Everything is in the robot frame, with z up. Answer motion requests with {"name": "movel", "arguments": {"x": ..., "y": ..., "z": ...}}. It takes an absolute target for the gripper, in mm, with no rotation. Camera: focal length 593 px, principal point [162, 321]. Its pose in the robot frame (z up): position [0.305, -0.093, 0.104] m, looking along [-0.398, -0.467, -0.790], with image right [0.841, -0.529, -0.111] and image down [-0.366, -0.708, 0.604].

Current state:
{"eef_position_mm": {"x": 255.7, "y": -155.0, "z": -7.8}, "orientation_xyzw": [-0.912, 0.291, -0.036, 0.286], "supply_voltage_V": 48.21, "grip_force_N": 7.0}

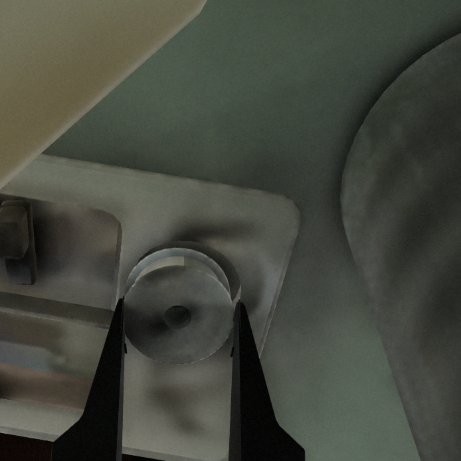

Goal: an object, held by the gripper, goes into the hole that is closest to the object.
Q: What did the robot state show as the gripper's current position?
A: {"x": 255.7, "y": -155.0, "z": -7.8}

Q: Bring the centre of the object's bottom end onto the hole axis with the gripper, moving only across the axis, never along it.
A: {"name": "movel", "arguments": {"x": 256.8, "y": -156.2, "z": -7.8}}

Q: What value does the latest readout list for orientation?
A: [-0.912, 0.291, -0.036, 0.286]

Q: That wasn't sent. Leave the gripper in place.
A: {"name": "movel", "arguments": {"x": 255.7, "y": -155.0, "z": -7.8}}
